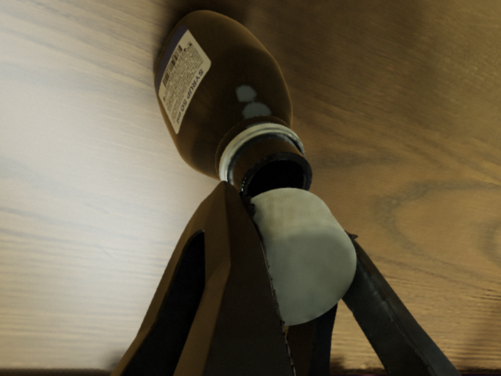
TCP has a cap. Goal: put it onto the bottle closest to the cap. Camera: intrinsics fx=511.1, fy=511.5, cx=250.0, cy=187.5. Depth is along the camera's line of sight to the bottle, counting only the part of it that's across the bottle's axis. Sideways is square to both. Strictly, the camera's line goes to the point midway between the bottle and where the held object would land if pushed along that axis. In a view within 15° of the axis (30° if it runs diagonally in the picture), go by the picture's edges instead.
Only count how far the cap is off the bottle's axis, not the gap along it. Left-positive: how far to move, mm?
-7.4 mm
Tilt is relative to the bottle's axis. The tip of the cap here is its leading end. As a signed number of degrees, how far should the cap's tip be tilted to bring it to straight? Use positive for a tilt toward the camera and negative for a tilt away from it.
+8°
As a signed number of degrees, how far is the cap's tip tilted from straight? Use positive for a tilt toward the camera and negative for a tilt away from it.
-8°
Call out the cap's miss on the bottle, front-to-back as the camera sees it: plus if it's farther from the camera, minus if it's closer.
-12.2 mm
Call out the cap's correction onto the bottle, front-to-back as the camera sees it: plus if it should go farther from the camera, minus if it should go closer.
+12.2 mm
